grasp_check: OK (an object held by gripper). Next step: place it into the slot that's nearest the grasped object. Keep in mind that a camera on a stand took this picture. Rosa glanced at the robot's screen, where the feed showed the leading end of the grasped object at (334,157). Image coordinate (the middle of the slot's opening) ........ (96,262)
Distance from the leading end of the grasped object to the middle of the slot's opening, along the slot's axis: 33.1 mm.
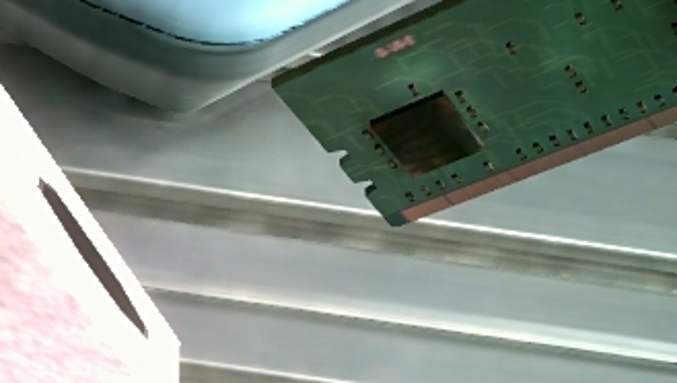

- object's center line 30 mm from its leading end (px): (569,60)
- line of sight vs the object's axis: 71°
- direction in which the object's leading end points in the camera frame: [-0.79, 0.31, 0.53]
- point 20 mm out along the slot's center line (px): (240,227)
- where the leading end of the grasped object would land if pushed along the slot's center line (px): (92,219)
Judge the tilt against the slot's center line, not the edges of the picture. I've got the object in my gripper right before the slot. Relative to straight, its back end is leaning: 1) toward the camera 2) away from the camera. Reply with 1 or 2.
1
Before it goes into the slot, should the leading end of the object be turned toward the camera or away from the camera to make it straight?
toward
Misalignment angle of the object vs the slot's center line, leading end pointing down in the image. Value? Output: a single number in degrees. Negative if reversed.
8
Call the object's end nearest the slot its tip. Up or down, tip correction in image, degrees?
Up 8°
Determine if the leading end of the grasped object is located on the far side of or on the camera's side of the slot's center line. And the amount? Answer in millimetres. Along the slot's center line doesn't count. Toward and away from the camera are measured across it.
far side, 2.5 mm
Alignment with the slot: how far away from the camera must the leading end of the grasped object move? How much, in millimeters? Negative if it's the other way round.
-2.5
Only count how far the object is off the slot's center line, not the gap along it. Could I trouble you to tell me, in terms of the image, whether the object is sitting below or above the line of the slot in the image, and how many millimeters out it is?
Above, 5.7 mm
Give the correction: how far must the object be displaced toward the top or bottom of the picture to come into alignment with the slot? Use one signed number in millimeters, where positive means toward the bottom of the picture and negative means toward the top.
+5.7 mm
